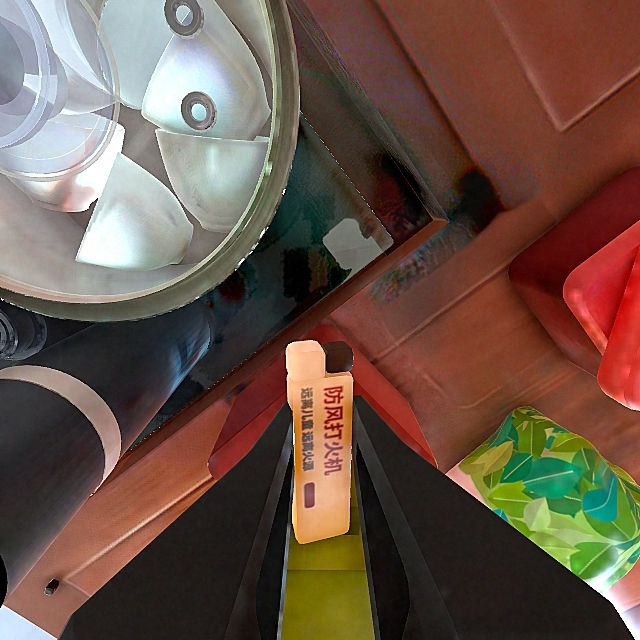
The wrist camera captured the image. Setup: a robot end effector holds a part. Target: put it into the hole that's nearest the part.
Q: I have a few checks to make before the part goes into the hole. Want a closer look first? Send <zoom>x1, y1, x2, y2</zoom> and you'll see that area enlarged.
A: <zoom>180, 340, 450, 610</zoom>
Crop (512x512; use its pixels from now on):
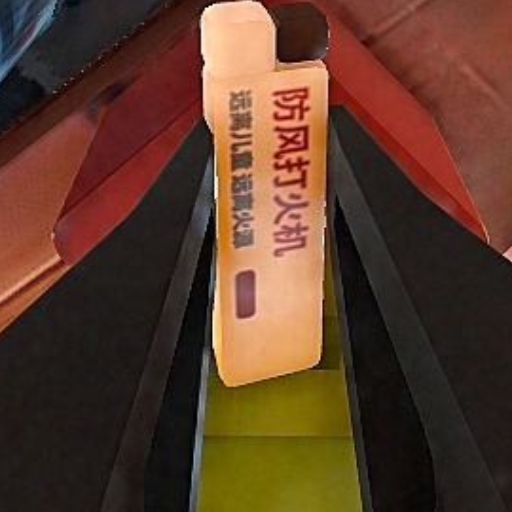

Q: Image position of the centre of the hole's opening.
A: (293, 341)

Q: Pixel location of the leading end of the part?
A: (266, 358)

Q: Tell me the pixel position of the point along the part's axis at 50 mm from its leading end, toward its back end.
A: (265, 131)

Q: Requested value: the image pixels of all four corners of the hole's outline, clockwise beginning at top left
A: (238, 315), (345, 316), (353, 370), (236, 369)

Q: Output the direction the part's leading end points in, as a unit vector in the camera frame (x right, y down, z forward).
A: [0.01, 0.95, 0.30]

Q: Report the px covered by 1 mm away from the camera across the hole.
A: 4.3

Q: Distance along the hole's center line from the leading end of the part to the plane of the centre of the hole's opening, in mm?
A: 1.2 mm

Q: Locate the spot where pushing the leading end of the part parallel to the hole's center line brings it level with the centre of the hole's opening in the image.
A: (266, 363)

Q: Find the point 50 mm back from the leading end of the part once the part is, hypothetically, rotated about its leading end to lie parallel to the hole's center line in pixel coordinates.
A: (271, 132)

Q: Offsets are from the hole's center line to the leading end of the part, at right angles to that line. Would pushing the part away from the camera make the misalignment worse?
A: No

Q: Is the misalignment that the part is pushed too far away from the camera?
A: No

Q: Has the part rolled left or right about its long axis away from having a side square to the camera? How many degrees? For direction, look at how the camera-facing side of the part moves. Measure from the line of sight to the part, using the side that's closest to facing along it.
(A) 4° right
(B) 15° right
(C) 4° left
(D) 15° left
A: B

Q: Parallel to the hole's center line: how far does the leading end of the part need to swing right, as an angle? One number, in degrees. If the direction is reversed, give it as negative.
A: -1

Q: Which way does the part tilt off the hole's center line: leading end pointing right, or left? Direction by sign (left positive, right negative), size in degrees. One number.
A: -1

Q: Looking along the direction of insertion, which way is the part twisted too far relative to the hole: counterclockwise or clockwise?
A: counterclockwise

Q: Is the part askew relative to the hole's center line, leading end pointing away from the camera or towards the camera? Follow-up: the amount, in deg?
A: 0°

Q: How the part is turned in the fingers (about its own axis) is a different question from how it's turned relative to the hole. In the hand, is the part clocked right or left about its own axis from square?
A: Right
